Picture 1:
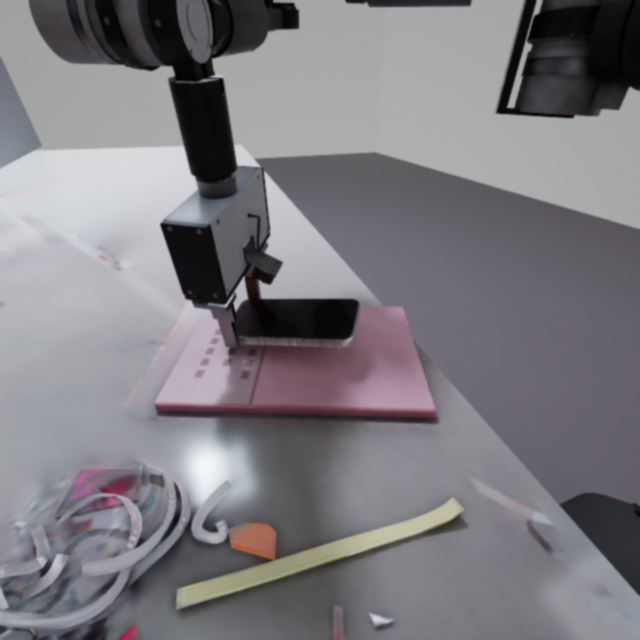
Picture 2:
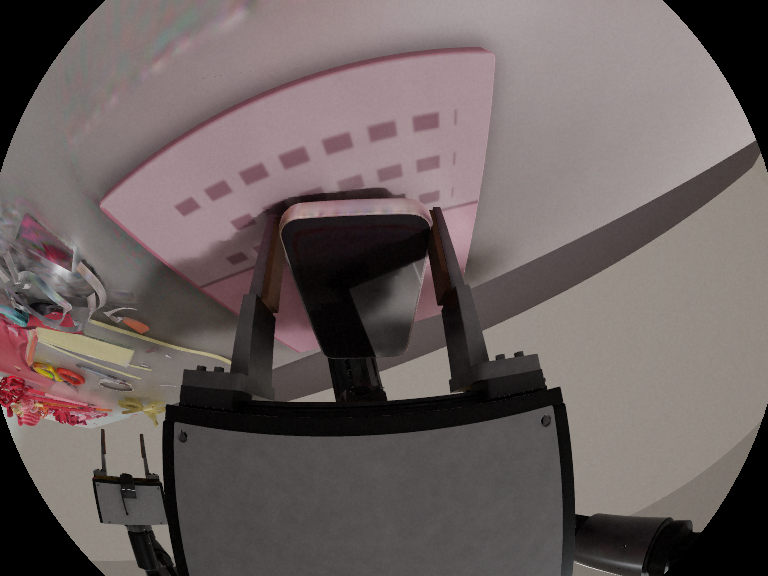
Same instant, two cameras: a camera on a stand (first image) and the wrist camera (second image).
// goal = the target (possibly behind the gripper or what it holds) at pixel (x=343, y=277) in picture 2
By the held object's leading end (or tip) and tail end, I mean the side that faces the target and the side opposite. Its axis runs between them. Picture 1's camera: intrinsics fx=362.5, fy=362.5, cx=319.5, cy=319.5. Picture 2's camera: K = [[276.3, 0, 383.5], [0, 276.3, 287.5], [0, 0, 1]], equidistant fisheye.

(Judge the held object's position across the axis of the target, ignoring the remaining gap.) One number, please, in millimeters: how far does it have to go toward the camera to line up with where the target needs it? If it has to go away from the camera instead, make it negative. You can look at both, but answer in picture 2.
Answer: -11.0 mm
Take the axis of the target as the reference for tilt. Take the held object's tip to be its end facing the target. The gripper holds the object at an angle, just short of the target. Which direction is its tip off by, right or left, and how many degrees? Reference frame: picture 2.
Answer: Right, 10 degrees
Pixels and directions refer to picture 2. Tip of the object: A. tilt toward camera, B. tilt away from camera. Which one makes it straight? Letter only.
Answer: A
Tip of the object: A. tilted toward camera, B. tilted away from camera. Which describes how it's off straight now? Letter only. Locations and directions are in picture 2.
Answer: B
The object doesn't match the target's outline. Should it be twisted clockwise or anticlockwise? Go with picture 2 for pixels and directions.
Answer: anticlockwise
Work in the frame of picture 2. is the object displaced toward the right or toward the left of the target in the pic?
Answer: toward the right
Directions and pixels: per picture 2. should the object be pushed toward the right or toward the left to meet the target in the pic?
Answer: toward the left
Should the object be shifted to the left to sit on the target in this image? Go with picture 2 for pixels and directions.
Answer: Yes
